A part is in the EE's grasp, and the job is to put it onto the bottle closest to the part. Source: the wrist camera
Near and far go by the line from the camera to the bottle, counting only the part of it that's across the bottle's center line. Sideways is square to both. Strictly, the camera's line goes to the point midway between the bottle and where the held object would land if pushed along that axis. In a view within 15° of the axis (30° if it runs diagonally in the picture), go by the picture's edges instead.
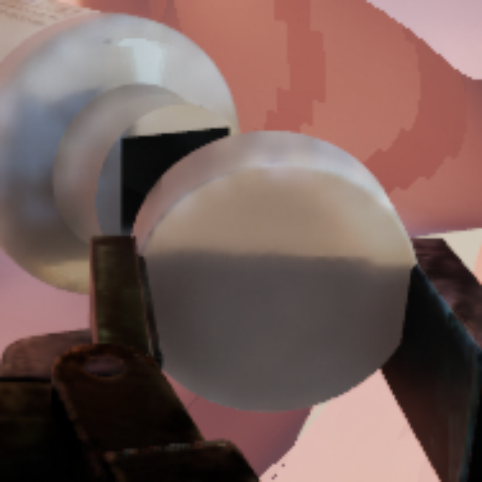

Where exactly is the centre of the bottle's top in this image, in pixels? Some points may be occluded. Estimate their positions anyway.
(176, 191)
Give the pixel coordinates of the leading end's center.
(262, 254)
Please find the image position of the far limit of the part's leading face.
(365, 322)
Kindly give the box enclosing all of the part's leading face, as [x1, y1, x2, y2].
[130, 131, 398, 366]
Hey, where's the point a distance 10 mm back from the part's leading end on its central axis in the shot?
(271, 287)
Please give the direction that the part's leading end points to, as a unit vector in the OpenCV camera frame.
[0.08, -0.39, 0.92]
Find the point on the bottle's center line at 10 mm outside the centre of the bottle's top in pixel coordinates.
(205, 205)
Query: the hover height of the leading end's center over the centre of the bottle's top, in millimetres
33
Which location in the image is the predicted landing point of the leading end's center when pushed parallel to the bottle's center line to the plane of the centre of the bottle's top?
(157, 199)
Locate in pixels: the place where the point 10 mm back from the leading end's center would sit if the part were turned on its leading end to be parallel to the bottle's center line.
(302, 275)
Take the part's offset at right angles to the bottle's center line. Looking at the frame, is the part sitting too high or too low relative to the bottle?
Too low
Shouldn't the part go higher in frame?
Yes
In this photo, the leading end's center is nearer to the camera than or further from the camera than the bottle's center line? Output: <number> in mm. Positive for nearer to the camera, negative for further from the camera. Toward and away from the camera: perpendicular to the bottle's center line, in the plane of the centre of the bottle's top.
3
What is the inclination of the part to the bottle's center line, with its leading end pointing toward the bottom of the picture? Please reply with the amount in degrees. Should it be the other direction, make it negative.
-20
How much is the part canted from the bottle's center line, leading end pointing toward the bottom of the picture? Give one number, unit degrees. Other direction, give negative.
-20
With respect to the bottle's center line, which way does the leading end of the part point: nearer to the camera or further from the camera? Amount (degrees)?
19° further
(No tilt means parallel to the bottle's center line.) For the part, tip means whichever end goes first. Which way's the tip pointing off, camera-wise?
Away from the camera.
